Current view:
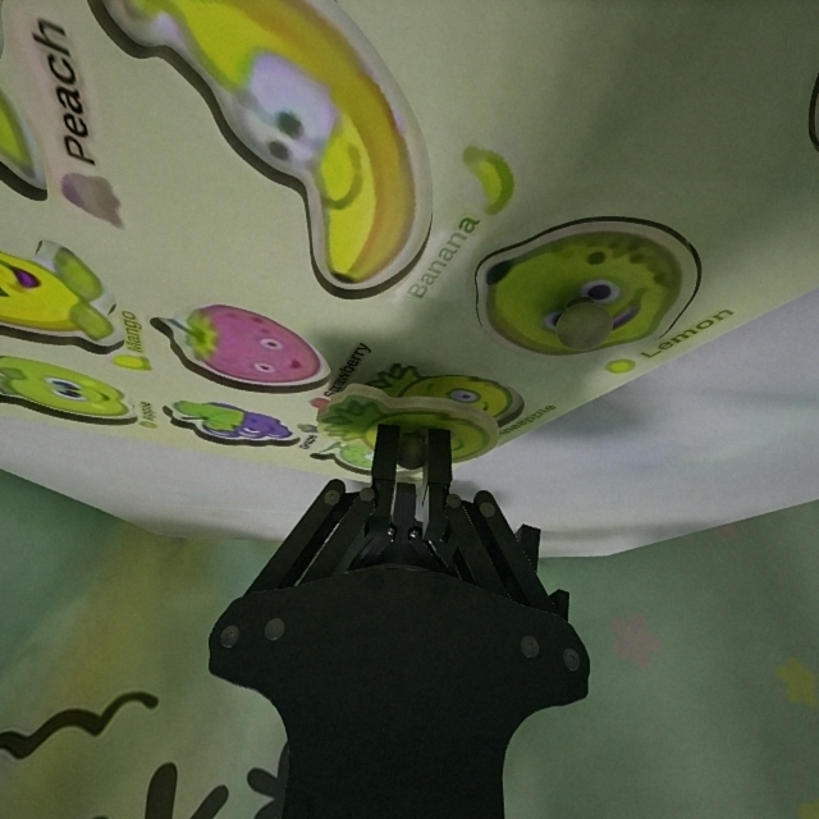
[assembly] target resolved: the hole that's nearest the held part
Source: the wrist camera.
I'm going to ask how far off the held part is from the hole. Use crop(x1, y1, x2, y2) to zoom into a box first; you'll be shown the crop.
crop(150, 240, 550, 640)
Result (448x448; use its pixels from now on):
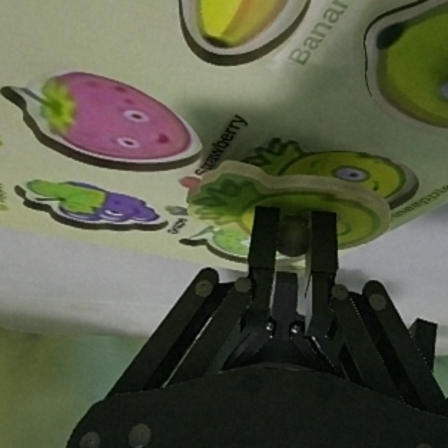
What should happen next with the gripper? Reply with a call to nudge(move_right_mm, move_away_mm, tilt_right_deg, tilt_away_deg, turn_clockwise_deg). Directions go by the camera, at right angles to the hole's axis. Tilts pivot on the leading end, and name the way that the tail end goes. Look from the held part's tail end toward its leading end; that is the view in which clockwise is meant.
nudge(11.4, 8.4, 1, 1, 0)
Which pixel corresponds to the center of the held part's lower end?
[289, 207]
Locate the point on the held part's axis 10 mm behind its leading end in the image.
[287, 237]
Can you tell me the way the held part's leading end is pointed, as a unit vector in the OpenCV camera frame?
[0.06, -0.89, 0.46]
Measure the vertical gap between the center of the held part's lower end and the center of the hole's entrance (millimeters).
12.9
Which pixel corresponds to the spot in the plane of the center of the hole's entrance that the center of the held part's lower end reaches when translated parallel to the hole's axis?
[291, 171]
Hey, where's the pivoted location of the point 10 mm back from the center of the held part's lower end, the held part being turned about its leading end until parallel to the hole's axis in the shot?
[287, 237]
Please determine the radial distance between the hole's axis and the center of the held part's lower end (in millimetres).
14.1
